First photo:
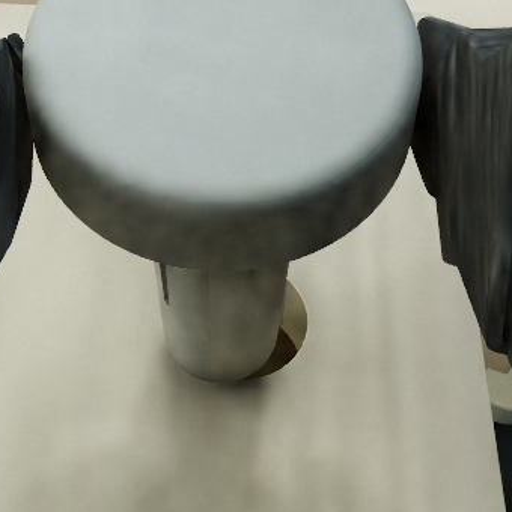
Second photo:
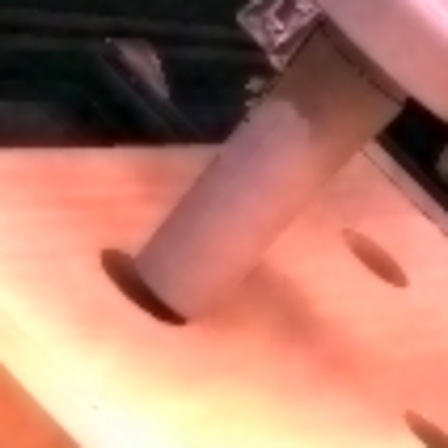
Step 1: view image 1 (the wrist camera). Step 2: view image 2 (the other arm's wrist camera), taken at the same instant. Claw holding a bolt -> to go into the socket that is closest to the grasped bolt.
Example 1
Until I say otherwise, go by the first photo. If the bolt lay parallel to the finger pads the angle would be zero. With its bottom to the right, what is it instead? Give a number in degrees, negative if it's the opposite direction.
+0.4

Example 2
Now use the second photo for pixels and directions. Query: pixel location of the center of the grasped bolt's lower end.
[167, 291]

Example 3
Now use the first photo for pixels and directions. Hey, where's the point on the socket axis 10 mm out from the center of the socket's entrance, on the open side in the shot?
[244, 272]

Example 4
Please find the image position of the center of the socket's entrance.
[241, 318]

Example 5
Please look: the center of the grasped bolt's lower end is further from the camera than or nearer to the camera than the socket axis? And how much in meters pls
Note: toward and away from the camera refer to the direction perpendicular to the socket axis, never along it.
nearer, 0.0024 m

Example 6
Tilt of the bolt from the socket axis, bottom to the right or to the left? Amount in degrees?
right, 0.7 deg

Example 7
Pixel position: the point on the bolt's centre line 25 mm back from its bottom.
[222, 223]

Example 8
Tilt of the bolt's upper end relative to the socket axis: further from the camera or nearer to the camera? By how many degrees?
nearer, 5.4 deg

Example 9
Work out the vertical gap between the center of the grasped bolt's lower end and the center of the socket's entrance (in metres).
0.0011 m

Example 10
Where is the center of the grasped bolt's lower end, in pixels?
[220, 329]

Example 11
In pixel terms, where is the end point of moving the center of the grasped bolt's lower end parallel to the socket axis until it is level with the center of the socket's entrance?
[220, 334]

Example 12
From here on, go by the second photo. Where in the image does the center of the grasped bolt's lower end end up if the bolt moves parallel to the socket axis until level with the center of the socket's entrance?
[162, 297]

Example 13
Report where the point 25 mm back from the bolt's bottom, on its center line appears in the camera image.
[278, 160]

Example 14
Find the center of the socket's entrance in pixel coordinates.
[144, 286]

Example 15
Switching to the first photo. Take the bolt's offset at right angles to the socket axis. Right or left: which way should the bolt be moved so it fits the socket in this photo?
right

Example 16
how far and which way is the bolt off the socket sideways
2.4 mm left

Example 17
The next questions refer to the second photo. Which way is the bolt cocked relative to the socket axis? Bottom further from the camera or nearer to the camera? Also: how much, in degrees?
nearer, 4.9 deg
